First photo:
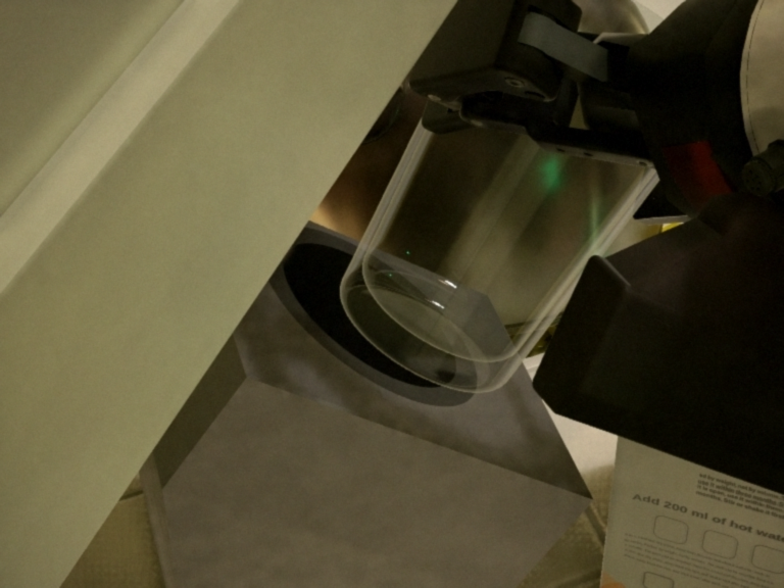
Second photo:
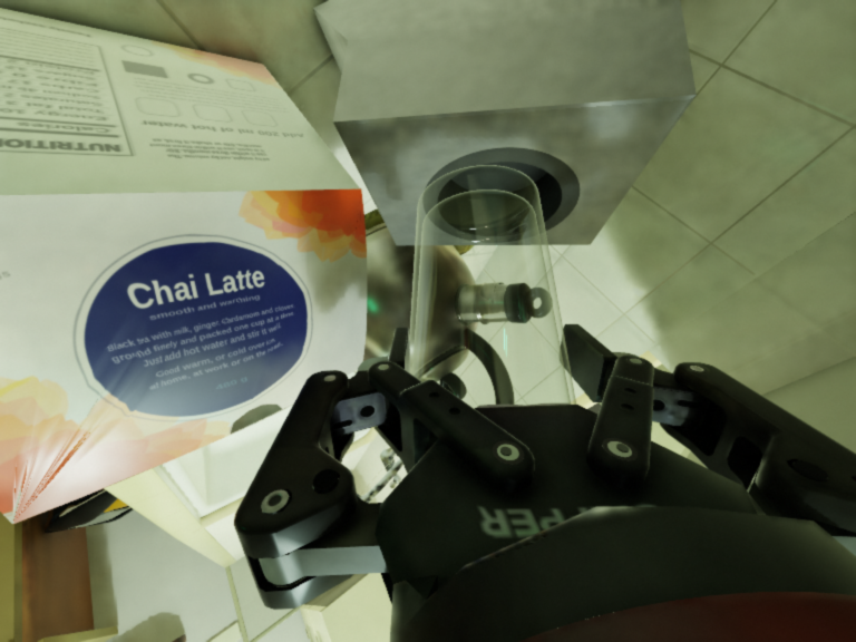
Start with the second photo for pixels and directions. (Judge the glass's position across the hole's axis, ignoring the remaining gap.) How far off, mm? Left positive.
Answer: 12.7 mm

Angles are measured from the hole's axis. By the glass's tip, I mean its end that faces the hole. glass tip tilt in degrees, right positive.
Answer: -5

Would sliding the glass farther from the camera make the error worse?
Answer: No

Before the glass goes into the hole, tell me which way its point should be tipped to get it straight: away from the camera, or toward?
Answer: Away

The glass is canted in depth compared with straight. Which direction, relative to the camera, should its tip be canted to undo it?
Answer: Away from the camera
